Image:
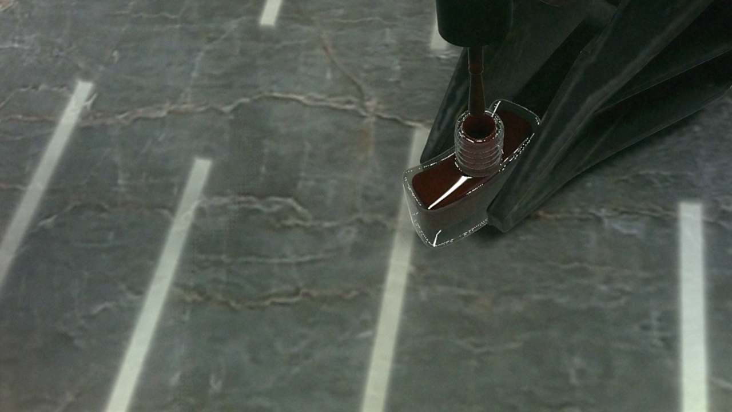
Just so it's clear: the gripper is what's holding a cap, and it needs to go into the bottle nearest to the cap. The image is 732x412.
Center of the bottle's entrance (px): x=478, y=125
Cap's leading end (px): x=477, y=114
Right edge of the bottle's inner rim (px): x=494, y=125
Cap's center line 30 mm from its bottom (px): x=473, y=3
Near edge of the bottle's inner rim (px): x=478, y=138
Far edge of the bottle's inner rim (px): x=479, y=112
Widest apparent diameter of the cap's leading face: 17 px
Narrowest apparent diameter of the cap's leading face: 11 px
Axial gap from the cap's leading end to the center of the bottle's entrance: 2.2 mm
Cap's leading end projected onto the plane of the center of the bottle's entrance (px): x=477, y=119

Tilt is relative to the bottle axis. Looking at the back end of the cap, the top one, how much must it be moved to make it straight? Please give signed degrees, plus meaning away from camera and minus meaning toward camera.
-12°

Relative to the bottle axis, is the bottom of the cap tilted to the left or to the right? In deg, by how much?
Right, 3°

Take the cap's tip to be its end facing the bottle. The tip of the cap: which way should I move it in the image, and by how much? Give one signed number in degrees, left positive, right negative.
3°

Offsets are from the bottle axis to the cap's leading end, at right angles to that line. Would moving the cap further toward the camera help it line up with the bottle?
Yes

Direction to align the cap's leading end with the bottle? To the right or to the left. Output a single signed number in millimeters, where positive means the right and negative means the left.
0.5

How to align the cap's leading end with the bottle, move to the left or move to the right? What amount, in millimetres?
Right, 0.5 mm
